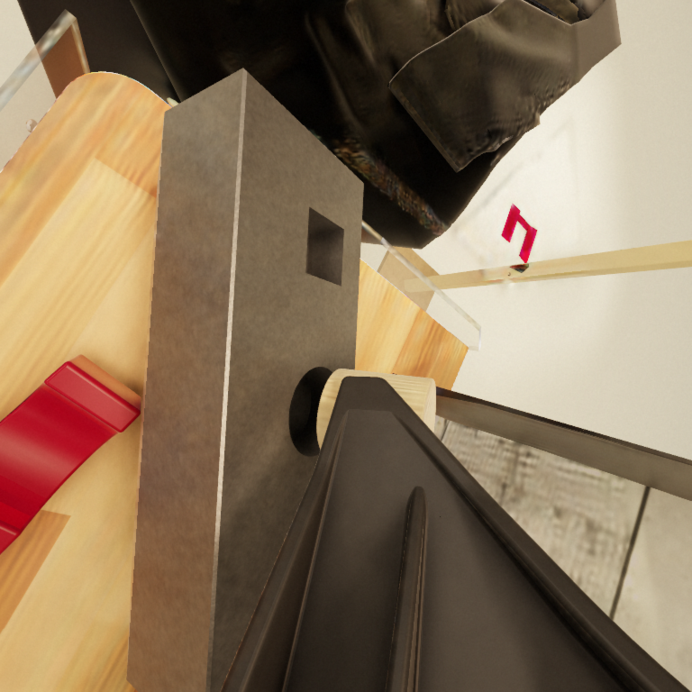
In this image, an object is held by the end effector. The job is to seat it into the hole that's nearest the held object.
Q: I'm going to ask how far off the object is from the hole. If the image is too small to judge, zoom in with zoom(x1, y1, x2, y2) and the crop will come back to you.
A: zoom(240, 300, 440, 500)
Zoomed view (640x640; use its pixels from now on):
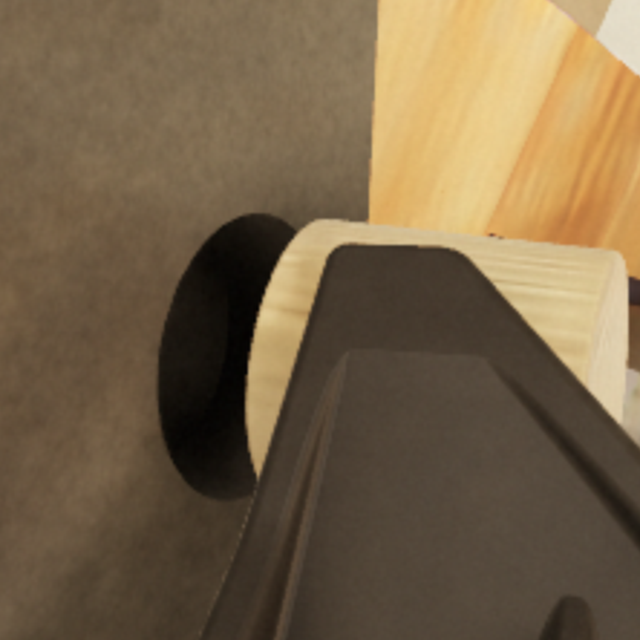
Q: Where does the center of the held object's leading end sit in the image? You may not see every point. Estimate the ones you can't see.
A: (306, 357)
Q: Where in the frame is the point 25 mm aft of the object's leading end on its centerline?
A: (556, 397)
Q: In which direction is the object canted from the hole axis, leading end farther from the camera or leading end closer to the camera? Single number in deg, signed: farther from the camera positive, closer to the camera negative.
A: -10
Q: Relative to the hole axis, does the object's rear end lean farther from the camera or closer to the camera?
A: farther
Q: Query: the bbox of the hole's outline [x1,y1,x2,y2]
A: [157, 212, 326, 500]
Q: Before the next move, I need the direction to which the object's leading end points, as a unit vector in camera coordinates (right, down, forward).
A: [-0.93, -0.08, 0.36]
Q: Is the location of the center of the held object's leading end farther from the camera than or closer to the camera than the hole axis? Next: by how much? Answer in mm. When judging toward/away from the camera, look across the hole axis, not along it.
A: farther, 1.9 mm
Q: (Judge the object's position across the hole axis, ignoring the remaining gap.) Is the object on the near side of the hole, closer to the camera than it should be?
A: No
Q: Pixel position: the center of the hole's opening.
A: (250, 354)
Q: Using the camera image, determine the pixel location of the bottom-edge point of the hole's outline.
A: (227, 501)
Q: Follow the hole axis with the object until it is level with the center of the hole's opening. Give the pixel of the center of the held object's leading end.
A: (262, 350)
